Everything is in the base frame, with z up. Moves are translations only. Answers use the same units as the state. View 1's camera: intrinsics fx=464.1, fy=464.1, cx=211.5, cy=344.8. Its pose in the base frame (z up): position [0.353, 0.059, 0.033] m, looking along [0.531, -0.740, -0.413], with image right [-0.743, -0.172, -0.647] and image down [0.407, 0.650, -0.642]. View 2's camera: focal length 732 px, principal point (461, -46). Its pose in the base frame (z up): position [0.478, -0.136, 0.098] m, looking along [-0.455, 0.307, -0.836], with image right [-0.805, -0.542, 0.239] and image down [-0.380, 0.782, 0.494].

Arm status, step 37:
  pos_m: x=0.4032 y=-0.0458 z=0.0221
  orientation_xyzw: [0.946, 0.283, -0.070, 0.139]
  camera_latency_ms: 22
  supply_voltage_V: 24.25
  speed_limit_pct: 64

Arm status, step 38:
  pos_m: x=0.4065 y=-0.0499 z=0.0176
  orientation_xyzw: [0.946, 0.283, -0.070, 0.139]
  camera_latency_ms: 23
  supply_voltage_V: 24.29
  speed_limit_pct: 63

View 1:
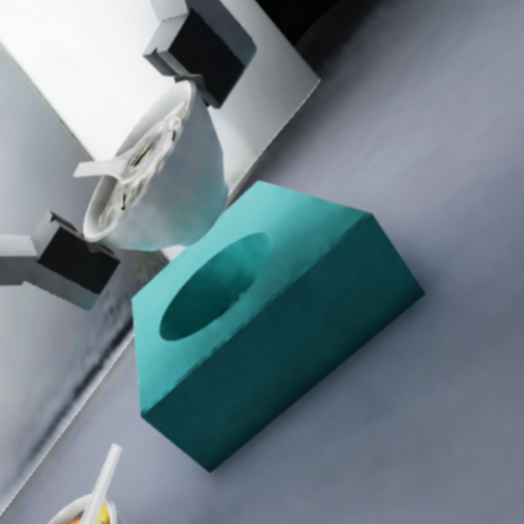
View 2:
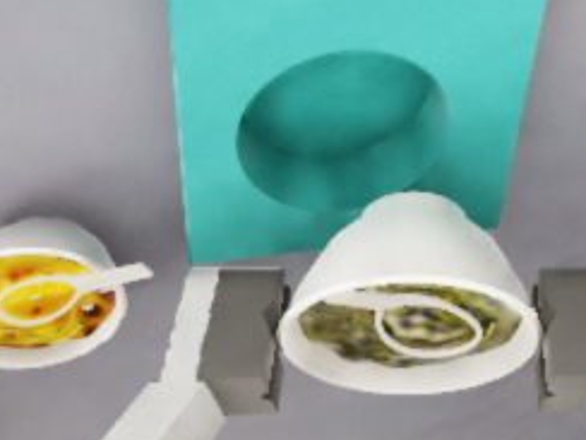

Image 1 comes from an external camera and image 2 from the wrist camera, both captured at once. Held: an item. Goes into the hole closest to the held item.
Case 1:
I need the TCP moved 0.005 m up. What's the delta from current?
x=0.0000 y=0.0000 z=0.0050
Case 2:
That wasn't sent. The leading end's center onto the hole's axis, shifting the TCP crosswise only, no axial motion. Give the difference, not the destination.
x=0.0120 y=0.0000 z=0.0000
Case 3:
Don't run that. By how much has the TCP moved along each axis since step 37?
x=0.0033 y=-0.0041 z=-0.0045
